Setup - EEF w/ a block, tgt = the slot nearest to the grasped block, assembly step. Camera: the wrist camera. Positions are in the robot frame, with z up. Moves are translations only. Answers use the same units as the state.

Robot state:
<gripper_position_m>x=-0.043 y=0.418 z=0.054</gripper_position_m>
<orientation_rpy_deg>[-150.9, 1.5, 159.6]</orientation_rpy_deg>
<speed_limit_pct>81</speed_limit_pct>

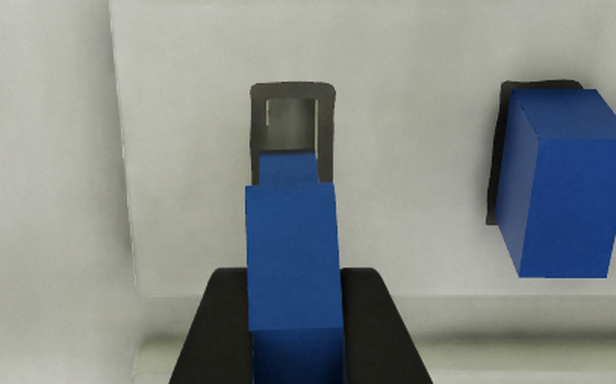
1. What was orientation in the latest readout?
[-150.9, 1.5, 159.6]
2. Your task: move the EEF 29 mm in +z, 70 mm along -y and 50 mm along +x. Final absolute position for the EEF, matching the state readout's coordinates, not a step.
x=0.007 y=0.348 z=0.083
